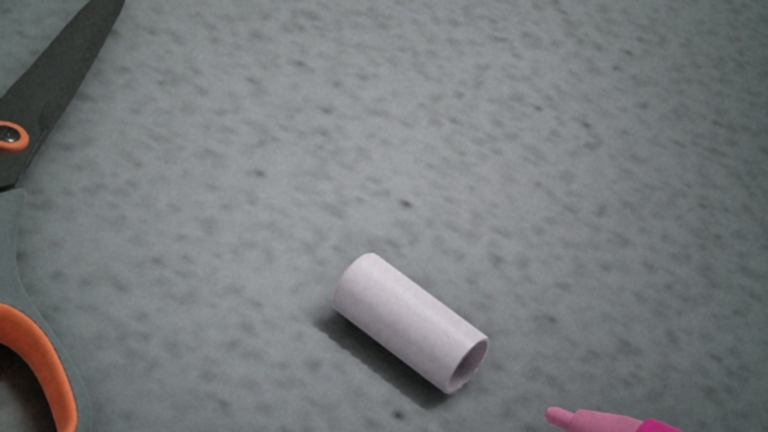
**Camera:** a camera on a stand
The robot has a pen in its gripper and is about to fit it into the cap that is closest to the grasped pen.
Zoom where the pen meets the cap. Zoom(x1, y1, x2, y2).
zoom(420, 232, 620, 432)
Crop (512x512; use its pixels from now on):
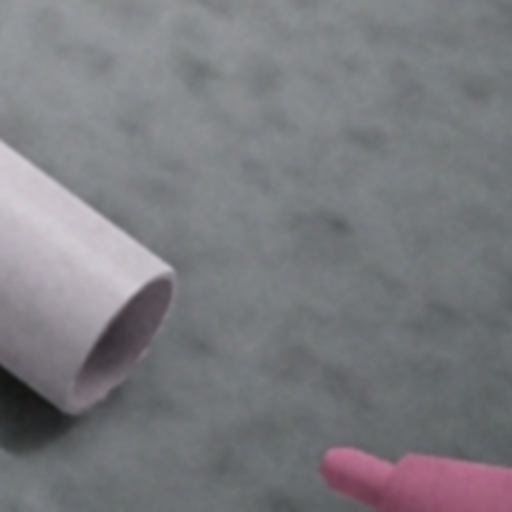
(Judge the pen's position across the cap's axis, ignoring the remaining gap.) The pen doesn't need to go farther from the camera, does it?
Yes, it does.
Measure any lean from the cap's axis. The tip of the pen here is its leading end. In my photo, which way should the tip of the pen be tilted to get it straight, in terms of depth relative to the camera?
Toward the camera
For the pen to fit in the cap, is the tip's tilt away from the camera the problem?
Yes
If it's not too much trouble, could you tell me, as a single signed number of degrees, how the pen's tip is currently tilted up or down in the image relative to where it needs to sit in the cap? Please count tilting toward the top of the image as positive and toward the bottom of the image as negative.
-13.1°
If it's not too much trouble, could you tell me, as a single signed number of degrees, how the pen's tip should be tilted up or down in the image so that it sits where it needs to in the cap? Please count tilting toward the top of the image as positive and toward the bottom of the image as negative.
+13.1°
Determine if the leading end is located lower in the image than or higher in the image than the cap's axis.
Higher
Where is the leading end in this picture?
(326, 462)
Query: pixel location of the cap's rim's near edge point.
(104, 329)
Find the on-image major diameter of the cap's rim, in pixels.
159
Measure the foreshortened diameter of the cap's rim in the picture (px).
44
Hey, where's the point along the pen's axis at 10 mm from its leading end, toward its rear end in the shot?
(427, 505)
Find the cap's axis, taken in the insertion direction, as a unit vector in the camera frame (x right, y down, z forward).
[-0.76, -0.55, 0.35]
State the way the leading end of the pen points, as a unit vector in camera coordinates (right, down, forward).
[-0.83, -0.32, 0.44]
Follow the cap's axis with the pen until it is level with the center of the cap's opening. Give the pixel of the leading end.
(122, 310)
